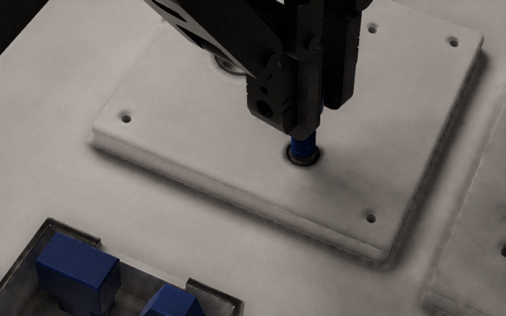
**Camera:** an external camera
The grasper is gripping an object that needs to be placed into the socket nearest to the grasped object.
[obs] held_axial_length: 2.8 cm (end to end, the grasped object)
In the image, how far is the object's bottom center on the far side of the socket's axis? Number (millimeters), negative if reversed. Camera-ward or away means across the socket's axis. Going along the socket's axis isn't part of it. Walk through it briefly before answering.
Bottom at (303, 150), socket at (302, 153)
Gap along the axis ≈ 1.1 mm
Pushed straight in, it lands at (303, 152)
Its miss has a component of 1.0 px to the far side
Scale that way ≈ 2.29 px/mm
Offset = 1.0 / 2.29 = 0.4 mm
Answer: 0.4
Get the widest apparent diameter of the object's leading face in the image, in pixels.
24 px
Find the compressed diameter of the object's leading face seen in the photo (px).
18 px
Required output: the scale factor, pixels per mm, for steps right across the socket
3.0
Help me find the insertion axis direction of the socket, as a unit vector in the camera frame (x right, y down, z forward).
[-0.07, 0.62, 0.78]
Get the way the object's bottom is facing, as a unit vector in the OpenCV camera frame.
[0.03, 0.67, 0.74]
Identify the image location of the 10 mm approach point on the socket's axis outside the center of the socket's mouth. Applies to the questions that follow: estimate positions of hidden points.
(306, 134)
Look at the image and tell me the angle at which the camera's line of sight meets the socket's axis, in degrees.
39 degrees
